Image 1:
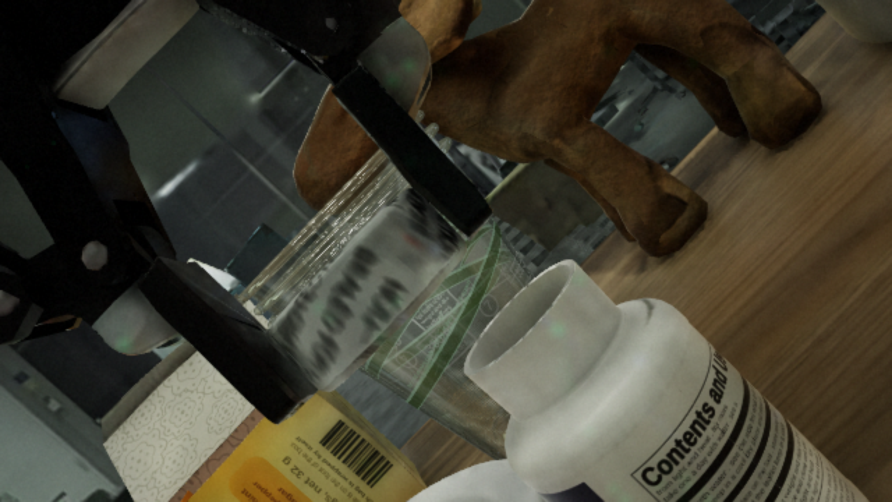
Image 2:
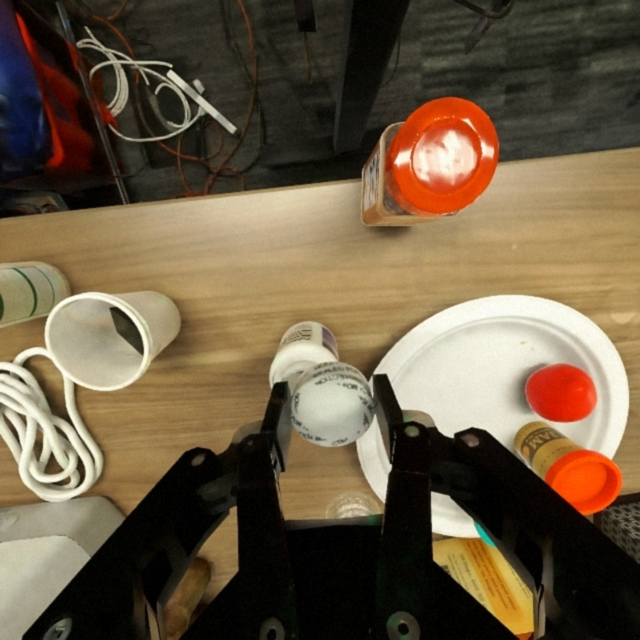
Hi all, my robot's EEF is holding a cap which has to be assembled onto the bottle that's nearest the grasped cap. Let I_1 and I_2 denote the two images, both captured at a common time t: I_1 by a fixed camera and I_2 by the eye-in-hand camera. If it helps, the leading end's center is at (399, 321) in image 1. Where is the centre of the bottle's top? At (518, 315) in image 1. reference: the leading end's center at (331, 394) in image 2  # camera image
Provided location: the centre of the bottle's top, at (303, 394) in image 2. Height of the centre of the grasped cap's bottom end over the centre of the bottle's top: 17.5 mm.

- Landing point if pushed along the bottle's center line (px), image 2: (330, 379)
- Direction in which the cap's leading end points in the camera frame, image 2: [0.00, -0.33, 0.94]
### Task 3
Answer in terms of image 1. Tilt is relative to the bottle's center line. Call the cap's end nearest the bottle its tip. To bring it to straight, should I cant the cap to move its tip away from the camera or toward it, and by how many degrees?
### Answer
Tip away from the camera, 5°
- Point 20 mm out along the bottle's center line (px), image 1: (446, 246)
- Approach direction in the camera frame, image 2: [0.00, -0.24, 0.97]
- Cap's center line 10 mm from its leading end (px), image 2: (332, 405)
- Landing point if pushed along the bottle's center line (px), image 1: (464, 383)
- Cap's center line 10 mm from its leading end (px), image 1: (361, 284)
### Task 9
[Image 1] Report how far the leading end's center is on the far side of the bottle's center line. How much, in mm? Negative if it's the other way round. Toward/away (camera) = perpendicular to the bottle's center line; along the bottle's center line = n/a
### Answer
-6
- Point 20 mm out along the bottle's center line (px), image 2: (301, 412)
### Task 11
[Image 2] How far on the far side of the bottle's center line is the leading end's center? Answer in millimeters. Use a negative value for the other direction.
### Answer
-9
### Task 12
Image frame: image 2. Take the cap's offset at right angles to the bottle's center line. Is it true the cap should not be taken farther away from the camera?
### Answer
No
